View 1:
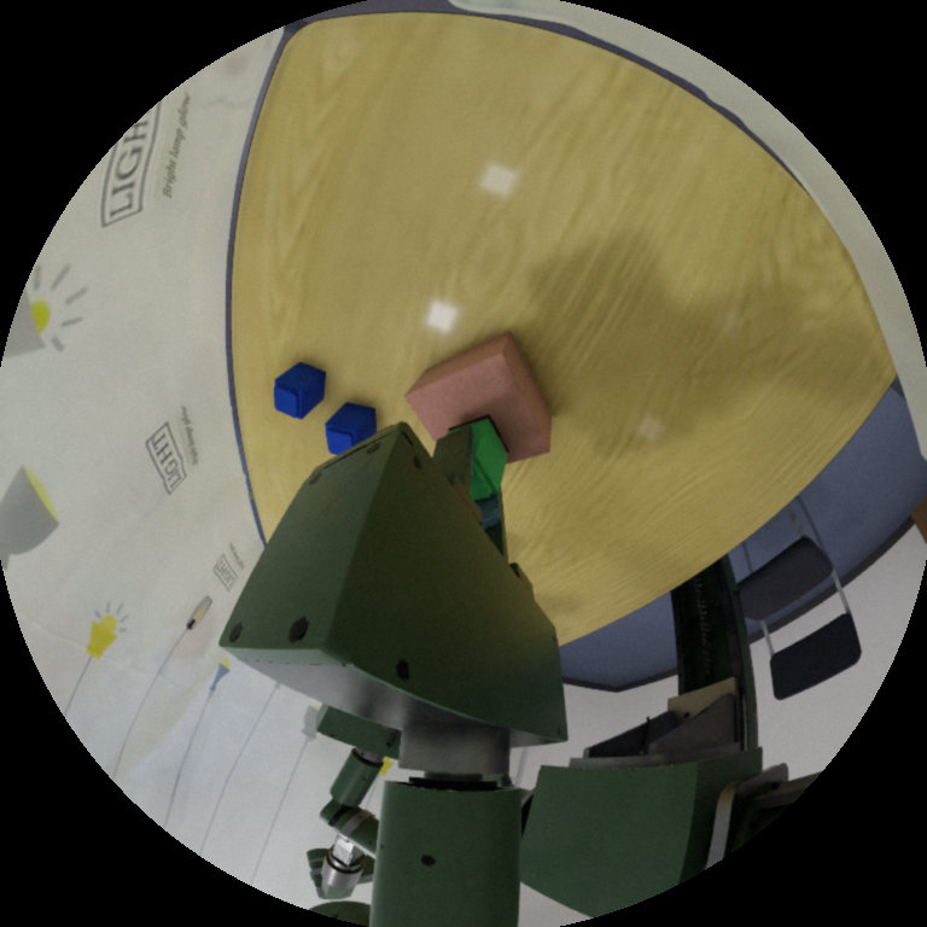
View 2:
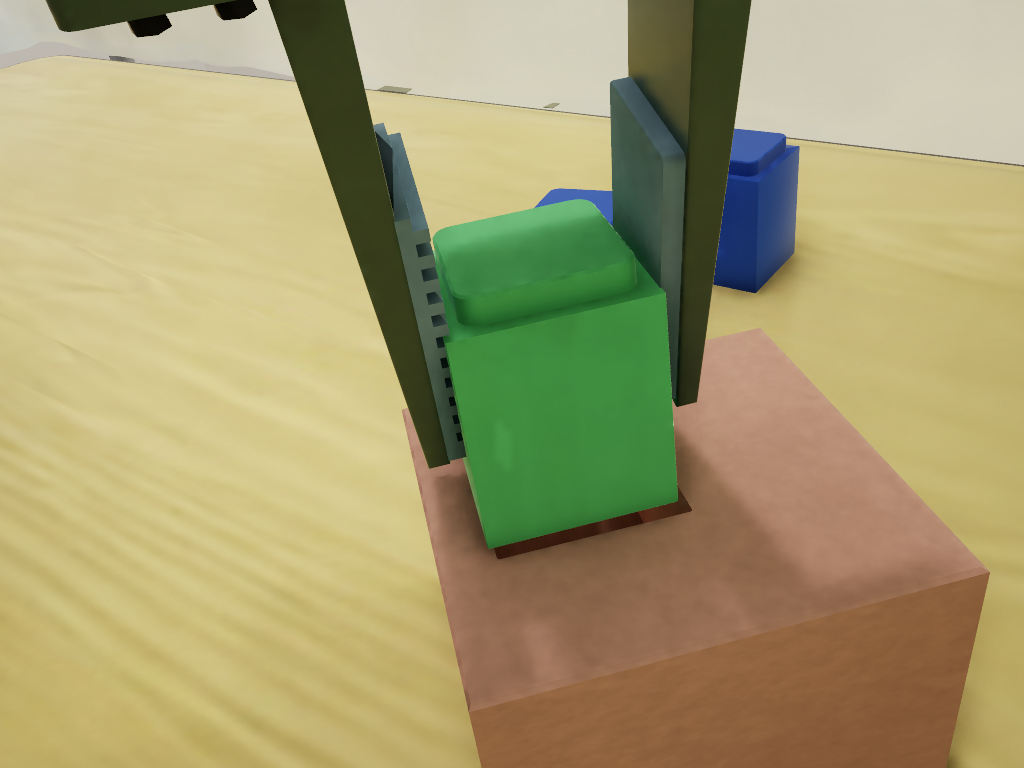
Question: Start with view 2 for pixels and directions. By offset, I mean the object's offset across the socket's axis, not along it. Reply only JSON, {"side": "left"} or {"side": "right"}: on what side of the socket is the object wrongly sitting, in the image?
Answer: {"side": "left"}
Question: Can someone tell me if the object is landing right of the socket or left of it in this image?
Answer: It's landing left of it.
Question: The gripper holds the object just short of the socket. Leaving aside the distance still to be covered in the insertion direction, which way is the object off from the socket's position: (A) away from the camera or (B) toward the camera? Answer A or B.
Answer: A
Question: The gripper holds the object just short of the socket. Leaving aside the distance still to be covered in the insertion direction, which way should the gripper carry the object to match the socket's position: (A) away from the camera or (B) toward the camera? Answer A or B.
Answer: B
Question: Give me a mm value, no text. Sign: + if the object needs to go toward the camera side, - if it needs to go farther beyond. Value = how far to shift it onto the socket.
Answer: 0.9
